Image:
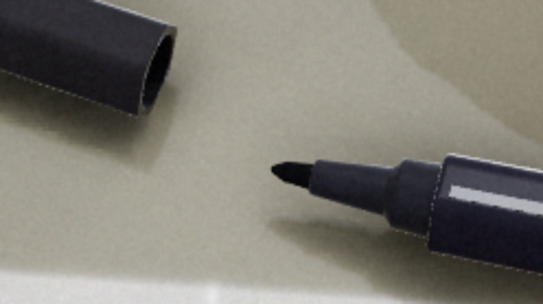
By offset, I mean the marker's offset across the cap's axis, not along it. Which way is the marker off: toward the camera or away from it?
Toward the camera, 3.5 mm.
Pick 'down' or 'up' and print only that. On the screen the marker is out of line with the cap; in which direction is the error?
down
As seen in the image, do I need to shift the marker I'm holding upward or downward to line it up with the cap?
upward
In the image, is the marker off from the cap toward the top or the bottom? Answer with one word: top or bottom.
bottom
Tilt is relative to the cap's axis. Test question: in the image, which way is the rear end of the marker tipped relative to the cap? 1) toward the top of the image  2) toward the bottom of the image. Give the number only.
1
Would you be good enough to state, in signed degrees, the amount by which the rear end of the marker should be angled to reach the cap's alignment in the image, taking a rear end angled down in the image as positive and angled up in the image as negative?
+8°
